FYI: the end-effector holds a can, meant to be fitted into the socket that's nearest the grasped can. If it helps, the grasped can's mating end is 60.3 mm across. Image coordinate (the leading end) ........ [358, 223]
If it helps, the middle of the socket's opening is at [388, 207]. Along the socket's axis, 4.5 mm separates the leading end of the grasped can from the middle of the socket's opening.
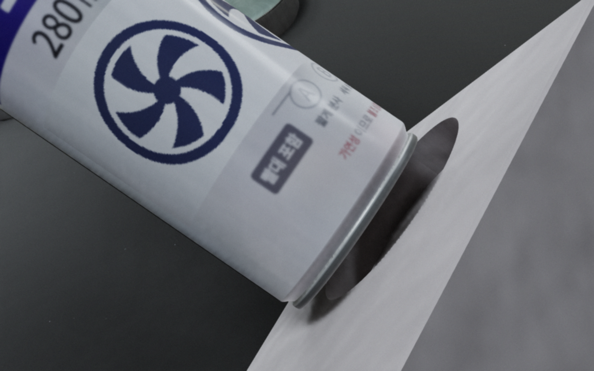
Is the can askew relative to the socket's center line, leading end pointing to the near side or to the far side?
near side
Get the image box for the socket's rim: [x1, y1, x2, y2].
[325, 118, 458, 299]
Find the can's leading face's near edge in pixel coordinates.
[364, 230]
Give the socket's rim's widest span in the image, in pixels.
221 px
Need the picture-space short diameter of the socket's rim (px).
46 px
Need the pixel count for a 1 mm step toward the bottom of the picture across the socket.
3.6
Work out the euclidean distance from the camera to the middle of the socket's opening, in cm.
21.7 cm
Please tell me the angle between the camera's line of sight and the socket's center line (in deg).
78 deg
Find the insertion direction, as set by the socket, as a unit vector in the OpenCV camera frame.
[0.82, 0.57, 0.09]
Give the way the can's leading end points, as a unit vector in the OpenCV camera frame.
[0.83, 0.56, -0.01]
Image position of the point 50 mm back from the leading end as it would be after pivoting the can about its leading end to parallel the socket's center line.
[210, 120]
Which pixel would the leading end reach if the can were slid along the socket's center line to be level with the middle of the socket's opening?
[371, 232]
